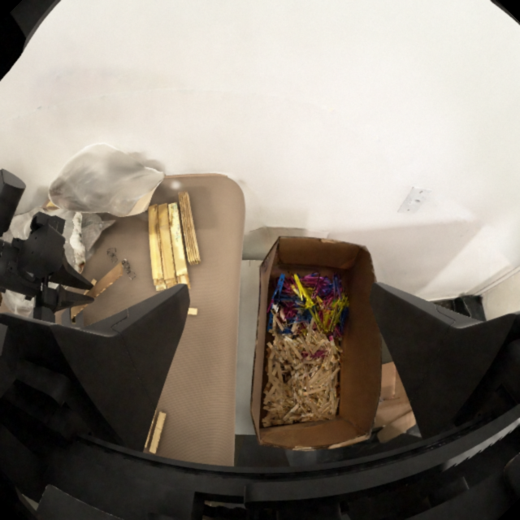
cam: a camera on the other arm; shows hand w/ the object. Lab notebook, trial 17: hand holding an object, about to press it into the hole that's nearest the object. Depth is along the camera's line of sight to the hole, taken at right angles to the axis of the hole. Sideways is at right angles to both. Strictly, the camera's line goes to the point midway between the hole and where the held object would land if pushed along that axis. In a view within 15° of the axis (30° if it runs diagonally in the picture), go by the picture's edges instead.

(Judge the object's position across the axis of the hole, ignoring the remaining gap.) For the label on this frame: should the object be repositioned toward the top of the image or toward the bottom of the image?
Bottom
